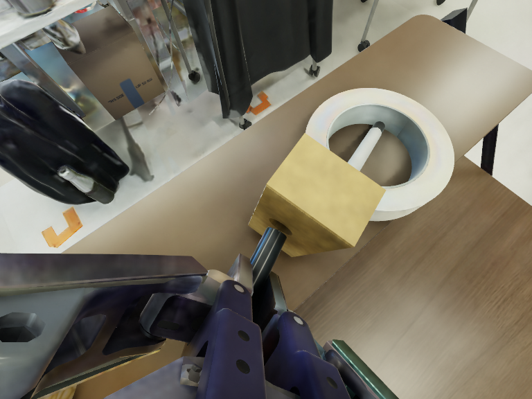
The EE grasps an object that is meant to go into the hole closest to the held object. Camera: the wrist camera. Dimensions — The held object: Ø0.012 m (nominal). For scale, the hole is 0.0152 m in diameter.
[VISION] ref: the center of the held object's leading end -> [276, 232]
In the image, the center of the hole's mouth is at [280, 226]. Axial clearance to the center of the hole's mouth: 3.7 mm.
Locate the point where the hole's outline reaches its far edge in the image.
[278, 229]

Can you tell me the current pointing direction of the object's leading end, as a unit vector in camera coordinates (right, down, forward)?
[0.45, -0.83, 0.34]

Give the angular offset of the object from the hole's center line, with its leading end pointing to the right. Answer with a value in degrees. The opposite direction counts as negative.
-8

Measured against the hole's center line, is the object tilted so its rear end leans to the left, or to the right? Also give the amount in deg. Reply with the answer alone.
Right, 8°

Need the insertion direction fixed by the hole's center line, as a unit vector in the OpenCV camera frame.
[0.57, -0.77, 0.29]

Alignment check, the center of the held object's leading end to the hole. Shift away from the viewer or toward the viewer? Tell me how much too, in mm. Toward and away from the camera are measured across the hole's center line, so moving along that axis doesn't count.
Hard to tell from this view: somewhere between 1.0 mm toward and 9.0 mm away. A closer look or another angle would help.

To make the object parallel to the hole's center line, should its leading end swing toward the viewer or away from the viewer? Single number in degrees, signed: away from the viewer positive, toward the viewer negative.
-2

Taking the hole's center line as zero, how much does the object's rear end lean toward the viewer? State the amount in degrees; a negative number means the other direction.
2

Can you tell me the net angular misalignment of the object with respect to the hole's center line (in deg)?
8°
